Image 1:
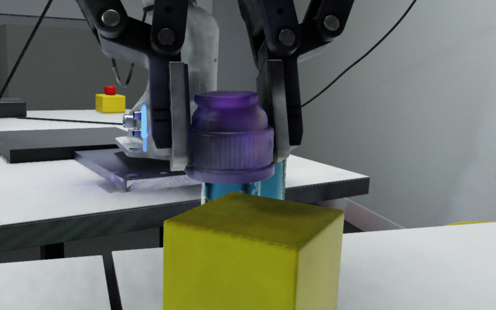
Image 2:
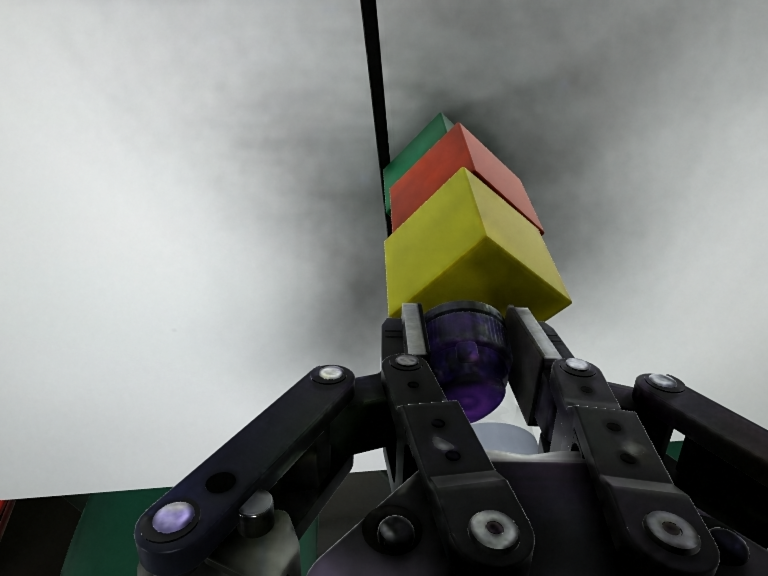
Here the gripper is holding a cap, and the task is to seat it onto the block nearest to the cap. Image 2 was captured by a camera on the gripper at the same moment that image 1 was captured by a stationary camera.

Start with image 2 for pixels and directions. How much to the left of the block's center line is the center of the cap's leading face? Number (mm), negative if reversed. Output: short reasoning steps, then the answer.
Leading end at (459, 331), block at (480, 311)
Gap along the axis ≈ 14.6 mm
Pushed straight on, it lands at (453, 302)
Its miss has a component of 23.9 px left
Scale that way ≈ 2.71 px/mm
Offset = 23.9 / 2.71 = 8.8 mm
Answer: 8.8

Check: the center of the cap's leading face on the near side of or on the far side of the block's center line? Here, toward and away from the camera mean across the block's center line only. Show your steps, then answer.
Image 2: leading end at (459, 331), block at (480, 311)
Image 1: leading end at (230, 172), block at (259, 214)
Let g be the gap along the axis, d the offset away from image 2's camera, and s the offset to the right in image 2
s ≈ -8.8 mm
In image 2 it looks 5.3 mm out along the axis: 0.72 g + 0.69 d + 0.02 s = 5.3
In image 1 it looks 14.5 mm out along the axis: 0.96 g - 0.25 d + 0.15 s = 14.5
Solving: g = 14.6 mm, d = -7.3 mm
Answer: Near side

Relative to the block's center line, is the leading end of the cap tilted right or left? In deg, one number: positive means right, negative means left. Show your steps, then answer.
Leading end at (459, 331)
20 mm back along its center line: (466, 379)
If it were straight, that would be at (469, 378)
The difference has a component of 3.5 px left
At about 3.17 px/mm, that's 3.5 / 3.17 = 1.1 mm
Its tail end leans asin(1.1 / 20) = 3° that way, so its leading end points right
Answer: 3
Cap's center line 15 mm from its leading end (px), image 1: (229, 131)
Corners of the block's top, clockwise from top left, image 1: (162, 219), (232, 190), (345, 210), (298, 249)
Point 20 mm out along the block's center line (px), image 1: (262, 160)
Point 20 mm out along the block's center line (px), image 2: (490, 351)
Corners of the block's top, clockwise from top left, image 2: (387, 318), (486, 235), (574, 303), (476, 369)
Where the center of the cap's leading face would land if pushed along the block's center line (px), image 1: (228, 211)

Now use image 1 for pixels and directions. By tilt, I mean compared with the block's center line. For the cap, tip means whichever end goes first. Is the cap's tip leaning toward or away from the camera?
It's leaning away from the camera.

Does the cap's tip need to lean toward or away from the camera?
It needs to lean toward the camera.
